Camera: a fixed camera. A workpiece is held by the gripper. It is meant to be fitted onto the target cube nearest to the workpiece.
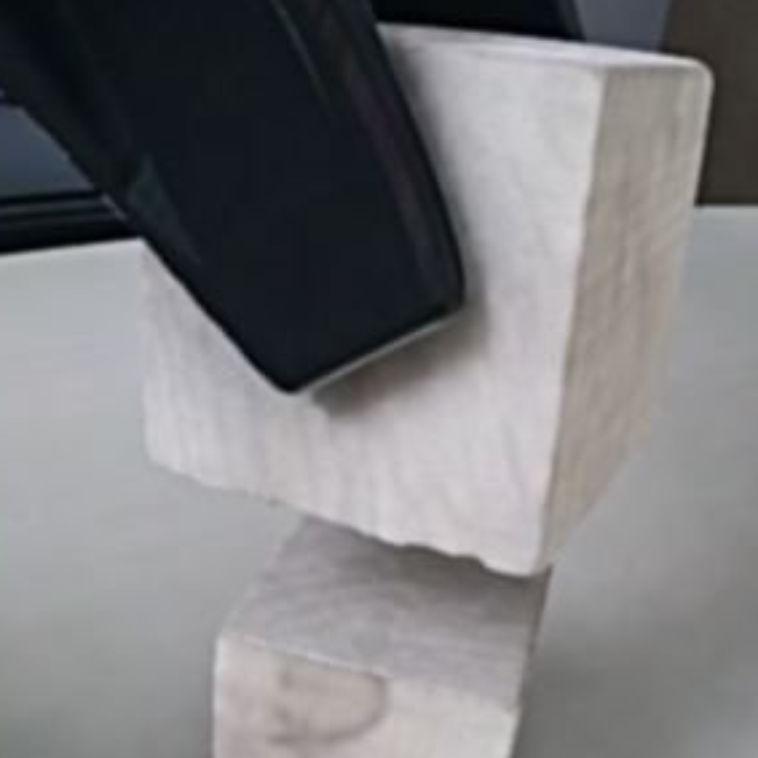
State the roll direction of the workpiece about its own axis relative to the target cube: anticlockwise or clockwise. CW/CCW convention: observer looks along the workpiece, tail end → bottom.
clockwise
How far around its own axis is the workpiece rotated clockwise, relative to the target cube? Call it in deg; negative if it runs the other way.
13
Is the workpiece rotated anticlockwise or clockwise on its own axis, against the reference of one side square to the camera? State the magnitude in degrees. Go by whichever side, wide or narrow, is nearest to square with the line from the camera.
clockwise, 24°
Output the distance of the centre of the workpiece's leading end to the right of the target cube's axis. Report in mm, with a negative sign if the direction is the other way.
-0.2
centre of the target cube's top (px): [401, 588]
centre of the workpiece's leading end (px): [423, 442]
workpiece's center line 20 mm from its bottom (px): [435, 287]
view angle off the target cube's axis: 57°
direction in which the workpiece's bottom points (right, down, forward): [-0.11, 0.89, 0.45]
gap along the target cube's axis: 21.7 mm
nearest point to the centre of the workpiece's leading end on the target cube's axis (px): [424, 443]
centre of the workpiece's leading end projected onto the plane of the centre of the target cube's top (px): [400, 587]
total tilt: 5°
